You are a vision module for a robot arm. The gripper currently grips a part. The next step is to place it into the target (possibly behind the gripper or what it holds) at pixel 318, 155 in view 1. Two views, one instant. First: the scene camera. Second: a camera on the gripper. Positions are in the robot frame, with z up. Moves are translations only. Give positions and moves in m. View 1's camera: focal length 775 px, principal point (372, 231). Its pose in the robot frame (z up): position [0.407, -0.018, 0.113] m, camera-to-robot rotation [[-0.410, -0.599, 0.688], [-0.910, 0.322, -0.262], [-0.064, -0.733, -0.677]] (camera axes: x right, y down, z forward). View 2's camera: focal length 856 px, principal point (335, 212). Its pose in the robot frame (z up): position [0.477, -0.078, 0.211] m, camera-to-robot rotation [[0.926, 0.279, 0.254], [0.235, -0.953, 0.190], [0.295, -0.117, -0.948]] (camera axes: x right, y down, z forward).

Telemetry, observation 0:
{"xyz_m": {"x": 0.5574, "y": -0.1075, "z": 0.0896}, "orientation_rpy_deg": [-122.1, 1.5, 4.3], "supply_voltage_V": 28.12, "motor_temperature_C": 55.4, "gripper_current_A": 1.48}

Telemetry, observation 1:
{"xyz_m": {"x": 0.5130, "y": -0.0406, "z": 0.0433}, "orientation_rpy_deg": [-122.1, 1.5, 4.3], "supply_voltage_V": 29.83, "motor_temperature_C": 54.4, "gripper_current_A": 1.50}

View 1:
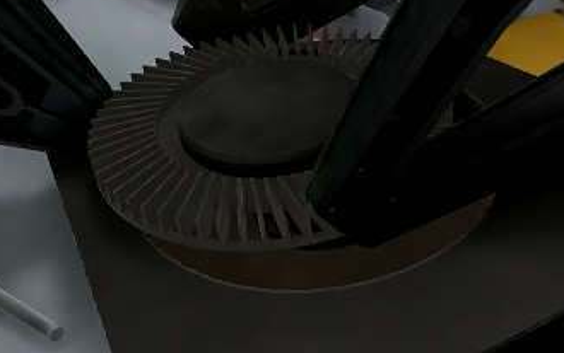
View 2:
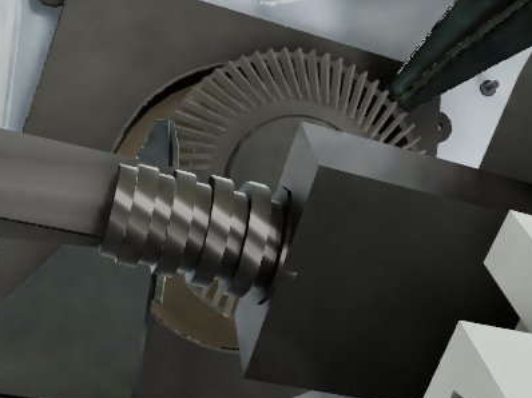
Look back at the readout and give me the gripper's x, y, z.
{"x": 0.5130, "y": -0.0406, "z": 0.0433}
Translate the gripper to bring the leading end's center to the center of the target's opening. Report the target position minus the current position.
{"x": -0.0069, "y": -0.0047, "z": -0.0022}
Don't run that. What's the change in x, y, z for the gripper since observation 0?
{"x": -0.0444, "y": 0.0669, "z": -0.0463}
